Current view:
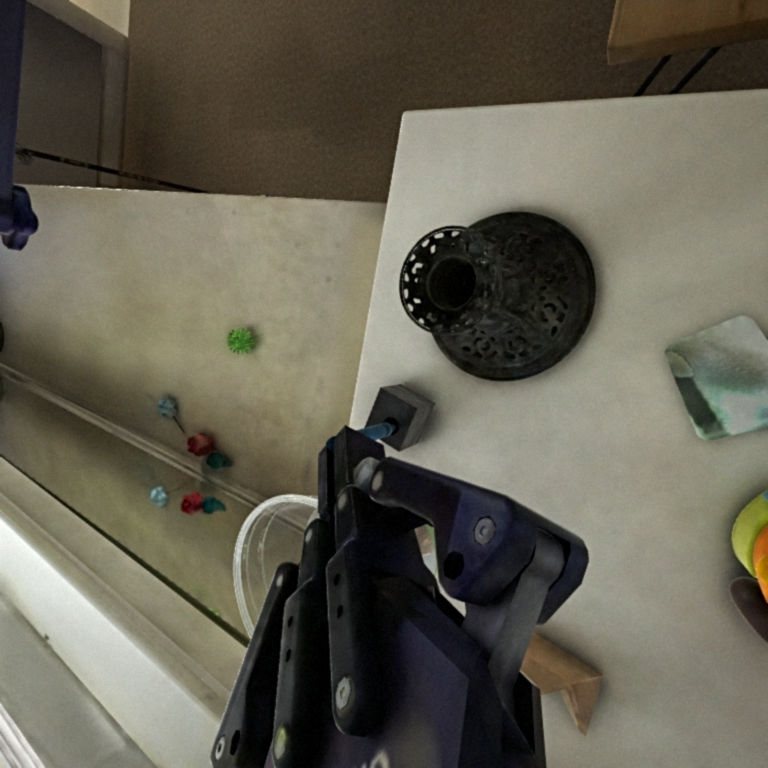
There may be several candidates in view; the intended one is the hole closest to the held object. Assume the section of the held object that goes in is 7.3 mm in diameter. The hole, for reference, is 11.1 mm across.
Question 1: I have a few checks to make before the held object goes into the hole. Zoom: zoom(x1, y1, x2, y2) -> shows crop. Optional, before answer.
zoom(330, 390, 430, 490)
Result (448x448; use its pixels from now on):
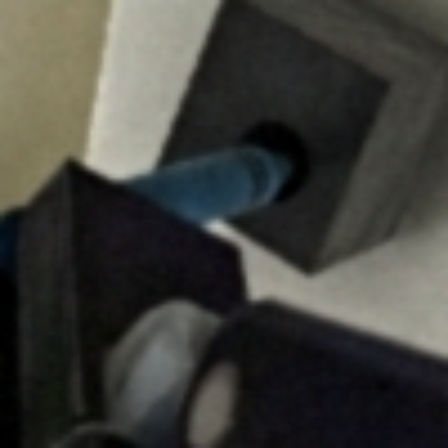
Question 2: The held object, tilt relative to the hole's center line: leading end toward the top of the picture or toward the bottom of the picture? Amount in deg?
0°
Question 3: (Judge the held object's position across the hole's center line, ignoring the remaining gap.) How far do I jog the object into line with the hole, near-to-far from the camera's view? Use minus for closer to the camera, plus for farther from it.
+1 mm
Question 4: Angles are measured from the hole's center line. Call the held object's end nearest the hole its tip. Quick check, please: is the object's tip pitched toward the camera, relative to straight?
No
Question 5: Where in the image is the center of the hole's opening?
(271, 161)
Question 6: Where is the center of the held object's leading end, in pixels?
(281, 167)
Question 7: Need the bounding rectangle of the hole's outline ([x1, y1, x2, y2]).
[235, 121, 307, 202]
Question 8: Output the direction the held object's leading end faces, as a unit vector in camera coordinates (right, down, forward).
[0.33, 0.00, 0.94]
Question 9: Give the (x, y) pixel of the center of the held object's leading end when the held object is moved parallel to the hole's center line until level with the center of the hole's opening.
(282, 166)
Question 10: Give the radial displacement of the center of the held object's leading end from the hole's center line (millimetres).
2
